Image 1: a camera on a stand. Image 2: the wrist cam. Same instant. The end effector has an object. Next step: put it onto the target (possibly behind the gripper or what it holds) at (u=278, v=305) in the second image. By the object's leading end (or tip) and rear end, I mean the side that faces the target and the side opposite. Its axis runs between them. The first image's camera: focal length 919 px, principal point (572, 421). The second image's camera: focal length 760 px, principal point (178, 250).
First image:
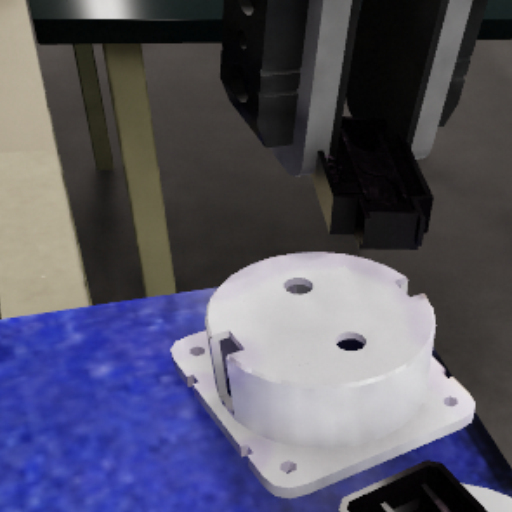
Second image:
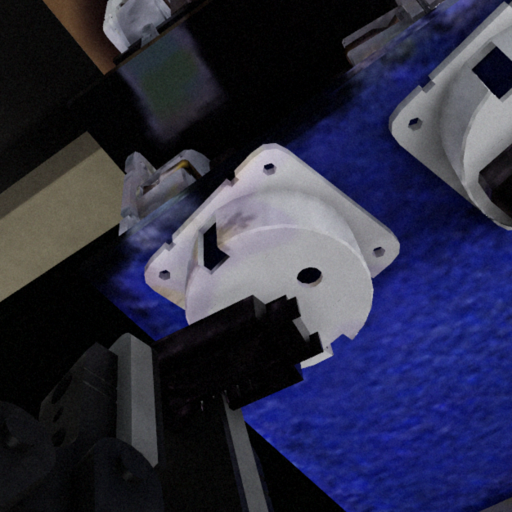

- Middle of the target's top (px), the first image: (323, 312)
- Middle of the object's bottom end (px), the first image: (366, 197)
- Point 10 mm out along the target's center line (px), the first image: (323, 268)
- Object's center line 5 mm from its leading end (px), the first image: (368, 173)
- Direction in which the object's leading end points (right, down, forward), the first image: [-0.25, 0.72, 0.65]
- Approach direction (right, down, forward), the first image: [-0.17, 0.72, 0.67]
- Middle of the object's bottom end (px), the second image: (223, 350)
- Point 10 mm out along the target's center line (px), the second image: (284, 334)
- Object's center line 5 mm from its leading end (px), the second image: (224, 366)
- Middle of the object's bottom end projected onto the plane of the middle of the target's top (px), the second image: (218, 294)
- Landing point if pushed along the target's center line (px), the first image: (364, 278)

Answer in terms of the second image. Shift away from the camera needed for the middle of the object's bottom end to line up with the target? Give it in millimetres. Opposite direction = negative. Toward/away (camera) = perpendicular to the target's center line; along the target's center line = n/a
+5.1

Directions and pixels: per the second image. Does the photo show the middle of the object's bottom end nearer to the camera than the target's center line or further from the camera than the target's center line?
Nearer

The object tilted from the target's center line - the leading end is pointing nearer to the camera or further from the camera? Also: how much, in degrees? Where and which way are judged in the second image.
Further, 4 degrees
